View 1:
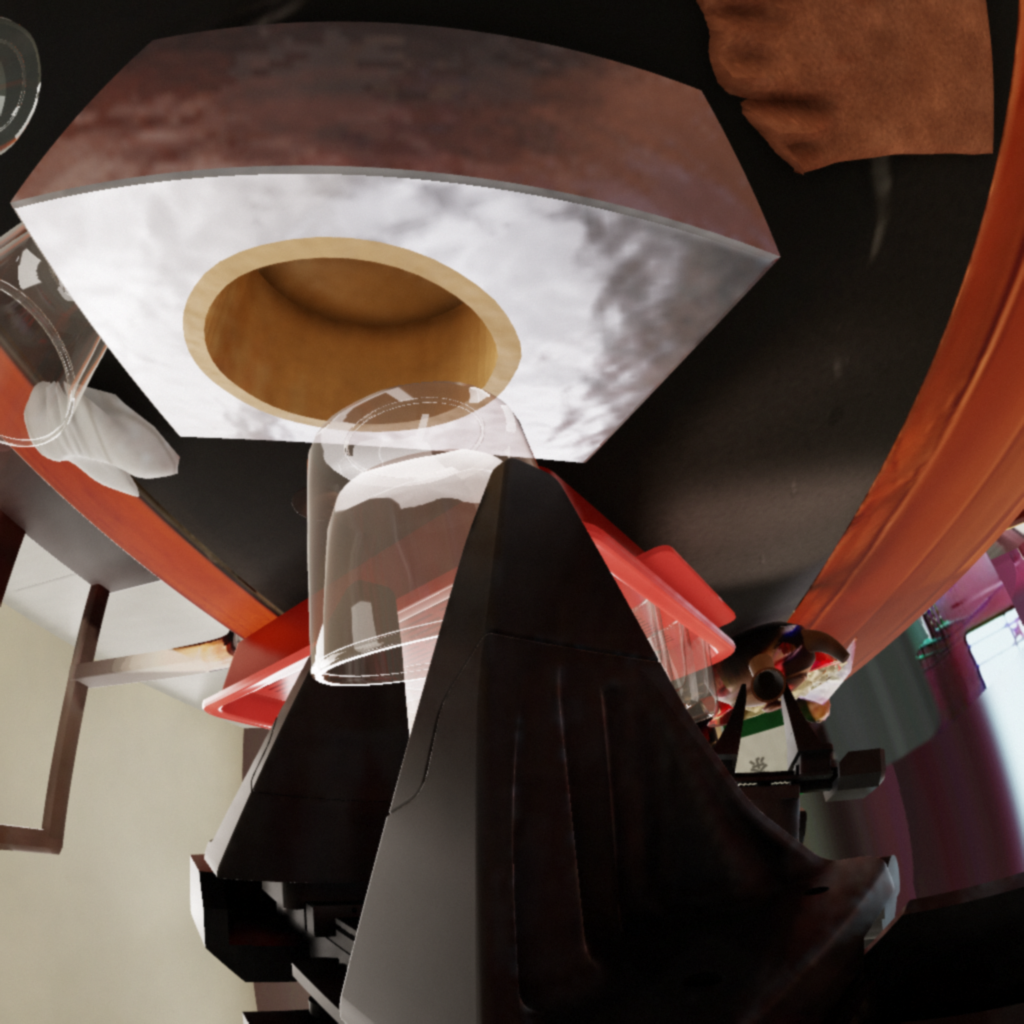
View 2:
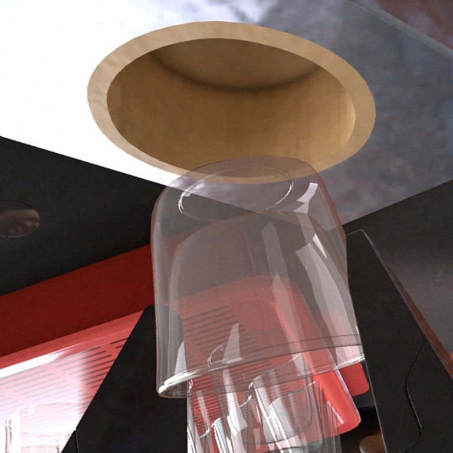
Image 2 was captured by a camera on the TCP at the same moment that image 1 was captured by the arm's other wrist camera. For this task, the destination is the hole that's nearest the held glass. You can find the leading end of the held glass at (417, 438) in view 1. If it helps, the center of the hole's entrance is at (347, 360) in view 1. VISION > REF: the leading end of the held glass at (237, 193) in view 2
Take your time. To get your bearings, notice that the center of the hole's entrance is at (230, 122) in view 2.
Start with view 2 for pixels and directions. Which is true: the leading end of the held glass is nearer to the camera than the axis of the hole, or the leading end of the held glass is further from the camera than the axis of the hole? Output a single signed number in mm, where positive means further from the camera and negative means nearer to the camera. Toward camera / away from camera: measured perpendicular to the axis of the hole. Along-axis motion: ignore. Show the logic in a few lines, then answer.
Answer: View 2: leading end at (237, 193), hole at (230, 122)
View 1: leading end at (417, 438), hole at (347, 360)
Let g be the gap along the axis, d the offset away from view 2's camera, and s the offset to the right in view 2
s ≈ 3.2 mm
In view 2 it looks 18.1 mm out along the axis: 0.85 g + 0.53 d - 0.01 s = 18.1
In view 1 it looks 17.7 mm across the axis (right is positive): 0.61 d + 0.79 s = 17.7
Solving: g = 5.8 mm, d = 24.9 mm
Answer: 24.9
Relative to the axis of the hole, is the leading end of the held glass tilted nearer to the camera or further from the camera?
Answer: Further
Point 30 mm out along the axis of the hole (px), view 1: (326, 516)
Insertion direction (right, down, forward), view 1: [0.00, -0.96, 0.28]
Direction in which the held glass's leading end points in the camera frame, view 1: [-0.22, -0.90, 0.37]
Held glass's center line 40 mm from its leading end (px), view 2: (267, 342)
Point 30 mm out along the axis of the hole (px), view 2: (219, 248)
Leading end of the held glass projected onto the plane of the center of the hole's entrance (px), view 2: (239, 173)
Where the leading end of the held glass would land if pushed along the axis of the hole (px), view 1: (419, 414)
